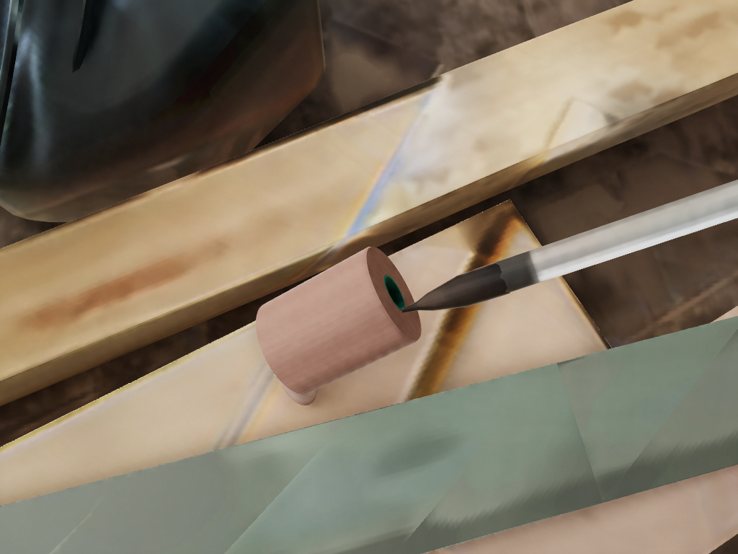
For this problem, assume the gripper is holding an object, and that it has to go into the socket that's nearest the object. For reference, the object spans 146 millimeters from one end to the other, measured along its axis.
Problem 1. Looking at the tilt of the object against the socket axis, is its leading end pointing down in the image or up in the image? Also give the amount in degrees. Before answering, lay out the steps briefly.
Leading end at (402, 311)
50 mm back along its center line: (615, 239)
If it were straight, that would be at (603, 210)
The difference has a component of 32.4 px down in the image
At about 4.68 px/mm, that's 32.4 / 4.68 = 6.9 mm
Its tail end leans asin(6.9 / 50) = 8° that way, so its leading end points up in the image
Answer: 8° up

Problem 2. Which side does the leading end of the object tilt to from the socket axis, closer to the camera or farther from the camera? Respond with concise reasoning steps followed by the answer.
If it were straight, the object would be seen about 73° from end-on
It's seen about 77° from end-on
Its tail end leans 77 - 73 = 4° farther from the camera, so its leading end points closer to the camera
Answer: Closer

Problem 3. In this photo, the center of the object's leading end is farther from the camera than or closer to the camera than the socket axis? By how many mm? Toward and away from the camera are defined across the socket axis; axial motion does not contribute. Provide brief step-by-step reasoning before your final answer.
Leading end at (402, 311), socket at (394, 292)
Gap along the axis ≈ 2.1 mm
Pushed straight in, it lands at (394, 314)
Its miss has a component of 10.0 px closer to the camera
Scale that way ≈ 1.24 px/mm
Offset = 10.0 / 1.24 = 8.1 mm
Answer: 8.1 mm closer

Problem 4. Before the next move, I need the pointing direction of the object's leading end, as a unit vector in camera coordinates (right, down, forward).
[-0.91, 0.32, 0.25]

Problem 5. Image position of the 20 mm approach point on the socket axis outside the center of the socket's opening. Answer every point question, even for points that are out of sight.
(465, 256)
